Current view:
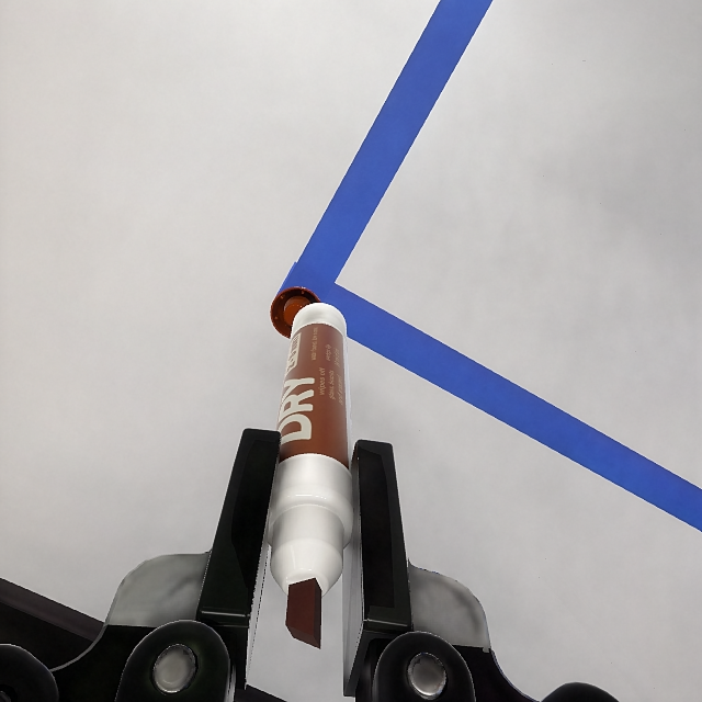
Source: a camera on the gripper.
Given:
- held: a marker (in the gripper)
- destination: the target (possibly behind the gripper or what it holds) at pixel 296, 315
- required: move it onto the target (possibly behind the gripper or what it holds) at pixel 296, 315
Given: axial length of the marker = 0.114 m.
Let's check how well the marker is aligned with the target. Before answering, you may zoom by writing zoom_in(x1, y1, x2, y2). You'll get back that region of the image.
zoom_in(270, 280, 390, 400)
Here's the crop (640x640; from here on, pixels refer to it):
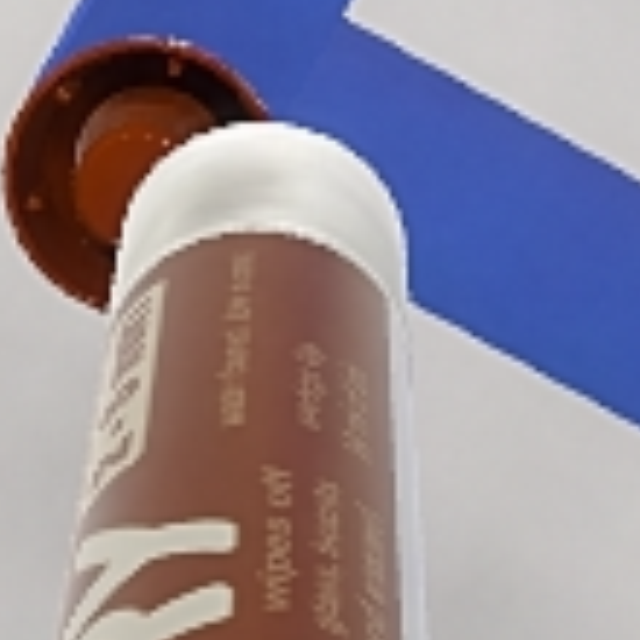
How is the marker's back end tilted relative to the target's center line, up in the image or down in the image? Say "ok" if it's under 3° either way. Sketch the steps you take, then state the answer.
Leading end at (263, 253)
30 mm back along its center line: (251, 474)
If it were straight, that would be at (251, 350)
The difference has a component of 128.0 px down in the image
At about 18.53 px/mm, that's 128.0 / 18.53 = 6.9 mm
Its back end leans asin(6.9 / 30) = 13° that way, so its leading end points up in the image
=> down
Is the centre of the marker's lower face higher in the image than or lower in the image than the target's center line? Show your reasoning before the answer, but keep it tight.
Leading end at (263, 253), target at (139, 191)
Gap along the axis ≈ 10.4 mm
Pushed straight on, it lands at (266, 227)
Its miss has a component of 36.6 px down in the image
Scale that way ≈ 15.02 px/mm
Offset = 36.6 / 15.02 = 2.4 mm
=> lower
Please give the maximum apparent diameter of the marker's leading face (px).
284
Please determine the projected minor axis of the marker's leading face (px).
260
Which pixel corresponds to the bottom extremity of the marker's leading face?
(266, 381)
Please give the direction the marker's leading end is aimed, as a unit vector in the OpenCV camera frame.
[-0.03, -0.43, 0.90]
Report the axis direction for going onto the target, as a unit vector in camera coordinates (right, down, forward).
[-0.04, -0.21, 0.98]
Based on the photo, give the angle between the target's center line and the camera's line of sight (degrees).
9
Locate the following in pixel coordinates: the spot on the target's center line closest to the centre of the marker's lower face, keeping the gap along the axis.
(128, 215)
